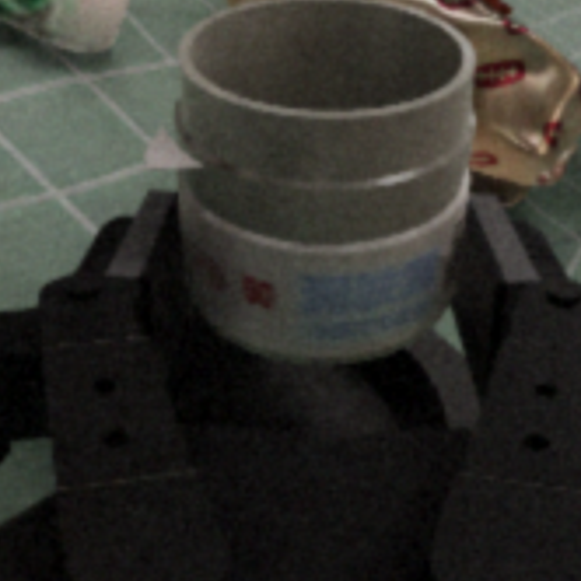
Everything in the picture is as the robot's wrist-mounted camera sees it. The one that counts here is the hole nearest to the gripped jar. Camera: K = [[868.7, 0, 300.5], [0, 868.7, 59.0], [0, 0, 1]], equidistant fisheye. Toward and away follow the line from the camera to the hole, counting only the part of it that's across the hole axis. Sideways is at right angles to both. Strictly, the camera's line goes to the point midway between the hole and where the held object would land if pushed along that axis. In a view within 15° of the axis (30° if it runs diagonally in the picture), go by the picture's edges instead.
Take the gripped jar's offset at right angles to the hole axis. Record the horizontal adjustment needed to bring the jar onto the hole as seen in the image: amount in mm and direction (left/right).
14.2 mm right
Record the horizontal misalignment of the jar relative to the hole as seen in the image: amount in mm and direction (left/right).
14.2 mm left
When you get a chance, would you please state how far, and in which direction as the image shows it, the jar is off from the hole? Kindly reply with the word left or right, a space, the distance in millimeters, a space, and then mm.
left 14.2 mm
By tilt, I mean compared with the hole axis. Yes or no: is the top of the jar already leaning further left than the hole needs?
yes
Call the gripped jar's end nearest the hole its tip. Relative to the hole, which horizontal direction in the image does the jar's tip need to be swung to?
Left
